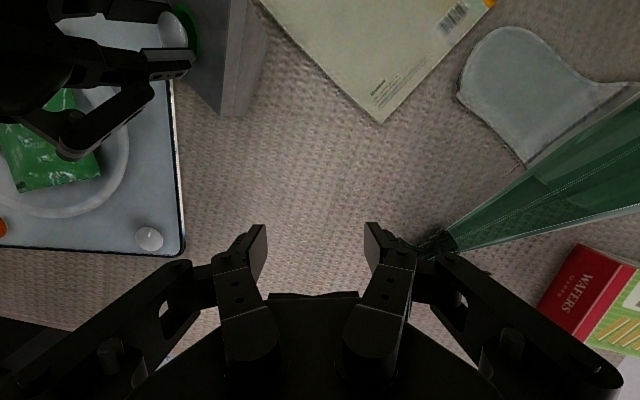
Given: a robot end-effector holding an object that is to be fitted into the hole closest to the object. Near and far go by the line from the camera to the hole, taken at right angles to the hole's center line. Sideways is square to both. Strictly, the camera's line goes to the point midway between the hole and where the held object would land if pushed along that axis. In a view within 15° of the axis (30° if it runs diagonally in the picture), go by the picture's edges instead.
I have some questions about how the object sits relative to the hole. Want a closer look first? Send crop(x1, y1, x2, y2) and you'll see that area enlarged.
crop(120, 0, 220, 100)
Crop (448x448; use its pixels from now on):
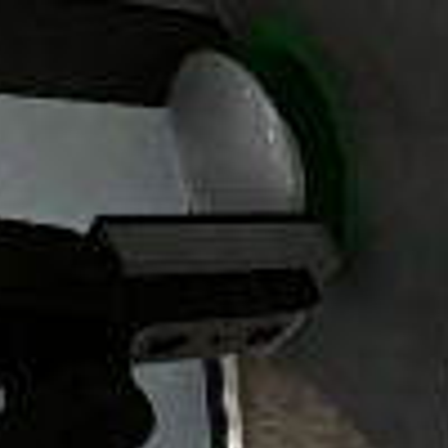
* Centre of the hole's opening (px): (296, 157)
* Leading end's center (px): (266, 163)
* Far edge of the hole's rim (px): (254, 155)
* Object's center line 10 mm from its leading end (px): (209, 160)
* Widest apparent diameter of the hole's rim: 221 px
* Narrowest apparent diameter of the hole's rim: 86 px
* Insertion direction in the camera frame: [0.64, -0.38, 0.67]
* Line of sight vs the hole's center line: 63.6°
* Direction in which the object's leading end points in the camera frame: [0.50, -0.44, 0.75]
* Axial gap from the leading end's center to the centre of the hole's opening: 4.4 mm
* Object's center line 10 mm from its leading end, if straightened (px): (204, 160)
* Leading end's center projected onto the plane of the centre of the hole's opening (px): (292, 165)
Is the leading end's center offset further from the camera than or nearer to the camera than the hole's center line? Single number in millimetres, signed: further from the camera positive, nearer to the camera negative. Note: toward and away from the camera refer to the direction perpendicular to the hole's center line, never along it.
2.3
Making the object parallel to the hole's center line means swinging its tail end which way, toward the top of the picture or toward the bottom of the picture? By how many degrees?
Down, 0.2°
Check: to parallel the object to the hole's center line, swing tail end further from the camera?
Yes
